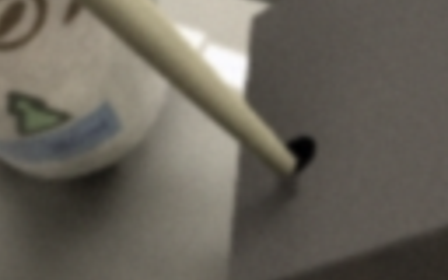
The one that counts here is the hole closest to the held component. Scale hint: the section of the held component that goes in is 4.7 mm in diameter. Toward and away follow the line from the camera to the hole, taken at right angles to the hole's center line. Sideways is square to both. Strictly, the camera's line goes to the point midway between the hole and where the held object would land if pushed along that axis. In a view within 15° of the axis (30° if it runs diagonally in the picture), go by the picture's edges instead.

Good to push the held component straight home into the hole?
No. Shift the held component 1.5 mm toward the top of the picture and 3.7 mm to the far side. Then guide it straight in.
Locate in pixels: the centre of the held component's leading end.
(288, 168)
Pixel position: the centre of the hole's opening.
(293, 157)
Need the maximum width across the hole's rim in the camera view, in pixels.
53 px
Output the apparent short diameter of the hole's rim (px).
30 px
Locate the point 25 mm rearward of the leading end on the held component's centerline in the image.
(149, 32)
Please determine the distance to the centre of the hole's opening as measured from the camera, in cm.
8.3 cm
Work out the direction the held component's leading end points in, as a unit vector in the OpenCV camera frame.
[0.70, 0.50, 0.52]
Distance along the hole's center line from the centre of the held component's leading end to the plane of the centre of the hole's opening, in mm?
2.1 mm
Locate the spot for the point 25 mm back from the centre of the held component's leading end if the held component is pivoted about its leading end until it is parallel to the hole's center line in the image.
(148, 34)
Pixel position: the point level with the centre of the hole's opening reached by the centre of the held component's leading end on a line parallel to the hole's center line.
(298, 178)
